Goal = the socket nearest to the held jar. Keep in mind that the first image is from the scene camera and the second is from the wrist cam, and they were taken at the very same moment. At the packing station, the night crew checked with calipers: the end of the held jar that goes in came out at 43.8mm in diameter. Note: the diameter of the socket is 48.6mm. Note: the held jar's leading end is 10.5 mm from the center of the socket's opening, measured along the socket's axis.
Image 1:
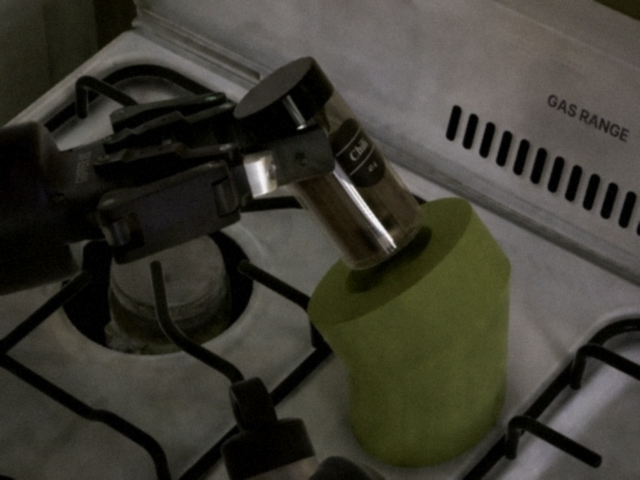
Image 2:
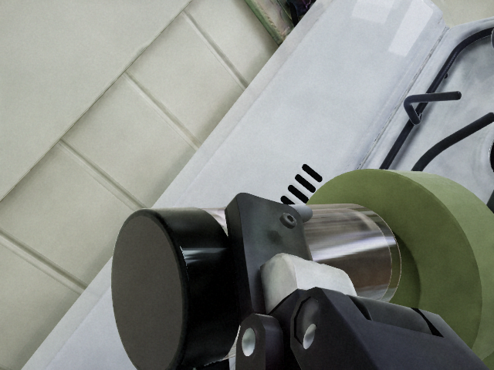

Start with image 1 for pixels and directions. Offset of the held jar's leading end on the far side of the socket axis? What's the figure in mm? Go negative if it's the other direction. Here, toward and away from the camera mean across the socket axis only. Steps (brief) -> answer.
Image 1: leading end at (387, 241), socket at (387, 259)
Image 2: leading end at (354, 257), socket at (365, 278)
Let g be the gap along the axis, d the offset away from image 1's camera, and s the offset to the right in image 1
s ≈ 4.6 mm
In image 1 it looks 6.9 mm out along the axis: 0.94 g + 0.34 d = 6.9
In image 2 it looks -8.6 mm across the axis (down is positive): 0.52 d - 0.85 s = -8.6
Solving: g = 10.6 mm, d = -9.0 mm
Answer: -9.0
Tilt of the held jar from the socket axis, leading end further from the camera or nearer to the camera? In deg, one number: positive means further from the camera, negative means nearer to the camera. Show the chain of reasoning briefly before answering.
Leading end at (387, 241)
50 mm back along its center line: (325, 157)
If it were straight, that would be at (326, 157)
The difference has a component of 0.1 px nearer to the camera
At about 0.64 px/mm, that's 0.1 / 0.64 = 0.2 mm
Its rear end leans asin(0.2 / 50) = 0° that way
Answer: 0
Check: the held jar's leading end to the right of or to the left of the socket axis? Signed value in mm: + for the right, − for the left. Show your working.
Leading end at (387, 241), socket at (387, 259)
Gap along the axis ≈ 10.5 mm
Pushed straight in, it lands at (399, 258)
Its miss has a component of 10.0 px to the right
Scale that way ≈ 2.16 px/mm
Offset = 10.0 / 2.16 = 4.6 mm
Answer: 4.6
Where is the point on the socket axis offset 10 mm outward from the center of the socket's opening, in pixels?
(376, 242)
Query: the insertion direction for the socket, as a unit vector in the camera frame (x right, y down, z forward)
[0.56, 0.76, 0.32]
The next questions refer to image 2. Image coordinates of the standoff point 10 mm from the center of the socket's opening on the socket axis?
(350, 281)
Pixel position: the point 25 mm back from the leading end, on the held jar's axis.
(311, 264)
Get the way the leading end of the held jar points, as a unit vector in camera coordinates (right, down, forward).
[0.77, 0.01, 0.64]
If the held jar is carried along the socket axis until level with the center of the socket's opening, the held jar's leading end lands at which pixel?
(369, 255)
